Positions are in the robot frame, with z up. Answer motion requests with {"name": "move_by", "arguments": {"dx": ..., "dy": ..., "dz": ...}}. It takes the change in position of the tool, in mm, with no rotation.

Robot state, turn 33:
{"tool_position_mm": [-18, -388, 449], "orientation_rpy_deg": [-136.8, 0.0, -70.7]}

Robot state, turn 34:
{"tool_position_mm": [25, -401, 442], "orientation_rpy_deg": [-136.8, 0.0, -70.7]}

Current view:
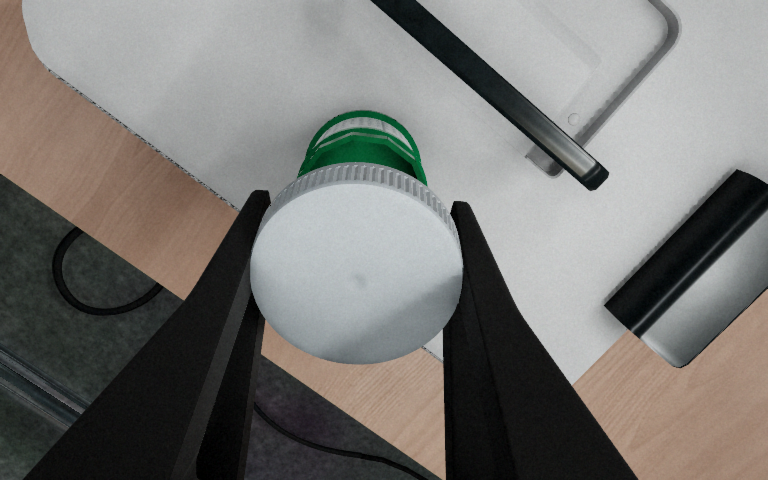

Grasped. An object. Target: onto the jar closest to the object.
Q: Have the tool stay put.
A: {"name": "move_by", "arguments": {"dx": 0, "dy": 0, "dz": 0}}

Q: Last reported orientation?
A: [-136.8, 0.0, -70.7]
